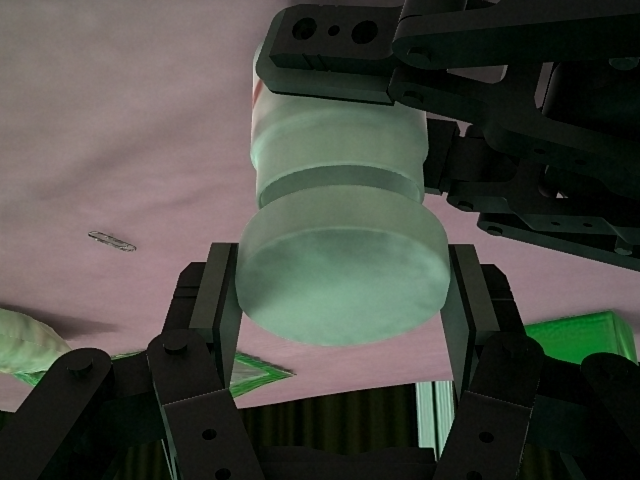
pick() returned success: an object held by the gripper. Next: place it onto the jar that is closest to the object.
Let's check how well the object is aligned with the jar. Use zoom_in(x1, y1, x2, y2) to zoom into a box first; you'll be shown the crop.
zoom_in(150, 130, 450, 430)
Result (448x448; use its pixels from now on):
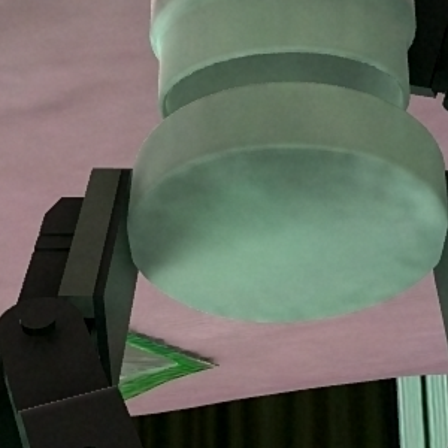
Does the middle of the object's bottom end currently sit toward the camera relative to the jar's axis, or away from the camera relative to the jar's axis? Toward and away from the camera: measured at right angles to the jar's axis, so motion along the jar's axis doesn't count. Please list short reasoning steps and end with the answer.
Leading end at (288, 180), jar at (285, 109)
Gap along the axis ≈ 14.9 mm
Pushed straight on, it lands at (286, 103)
Its miss has a component of 5.4 px toward the camera
Scale that way ≈ 2.33 px/mm
Offset = 5.4 / 2.33 = 2.3 mm
Answer: Toward
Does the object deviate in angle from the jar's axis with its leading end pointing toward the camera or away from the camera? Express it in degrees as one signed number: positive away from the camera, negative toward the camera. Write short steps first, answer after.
If it were straight, the object would be seen about 69° from end-on
It's seen about 54° from end-on
Its back end leans 69 - 54 = 15° toward the camera, so its leading end points away from the camera
Answer: 15
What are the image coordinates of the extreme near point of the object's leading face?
(286, 77)
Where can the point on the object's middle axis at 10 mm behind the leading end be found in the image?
(289, 228)
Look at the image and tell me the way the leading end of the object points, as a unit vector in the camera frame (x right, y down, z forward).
[0.00, -0.80, 0.60]
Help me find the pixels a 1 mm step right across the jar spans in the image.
5.5
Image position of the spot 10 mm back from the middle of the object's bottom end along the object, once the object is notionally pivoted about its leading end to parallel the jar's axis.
(289, 234)
